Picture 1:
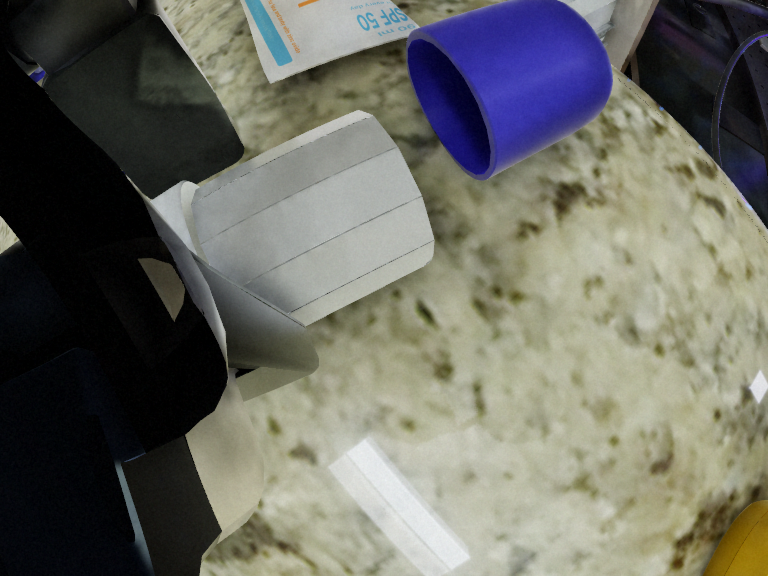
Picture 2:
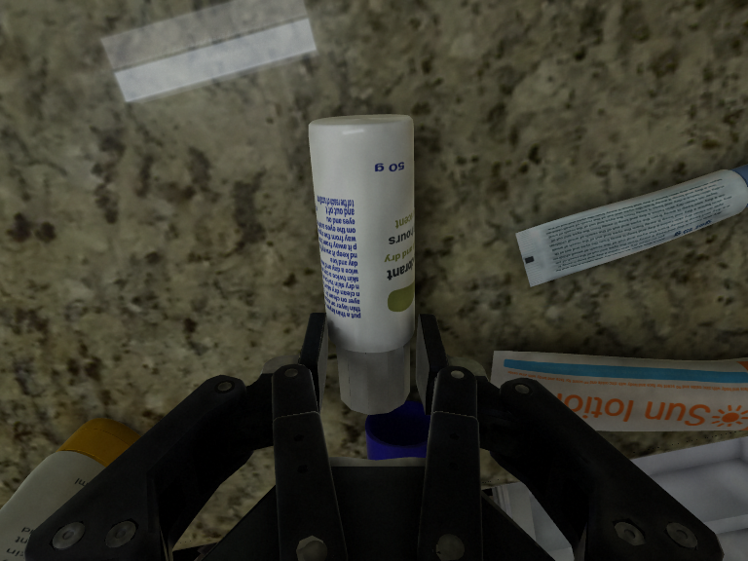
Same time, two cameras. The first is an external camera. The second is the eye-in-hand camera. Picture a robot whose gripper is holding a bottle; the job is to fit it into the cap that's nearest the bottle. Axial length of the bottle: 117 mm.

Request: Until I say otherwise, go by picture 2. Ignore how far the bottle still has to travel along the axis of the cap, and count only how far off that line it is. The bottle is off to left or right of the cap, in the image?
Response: Left
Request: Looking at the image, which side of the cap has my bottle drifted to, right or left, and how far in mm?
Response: Left, 13.1 mm
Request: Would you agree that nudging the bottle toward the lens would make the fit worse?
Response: Yes
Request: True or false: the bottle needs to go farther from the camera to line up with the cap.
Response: True
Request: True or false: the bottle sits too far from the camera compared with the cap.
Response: False
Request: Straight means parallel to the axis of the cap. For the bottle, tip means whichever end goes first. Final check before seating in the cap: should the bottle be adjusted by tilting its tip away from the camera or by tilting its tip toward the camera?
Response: It should be adjusted by tilting its tip 7° toward the camera.
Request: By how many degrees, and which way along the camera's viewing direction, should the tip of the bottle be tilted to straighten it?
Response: 7° toward the camera
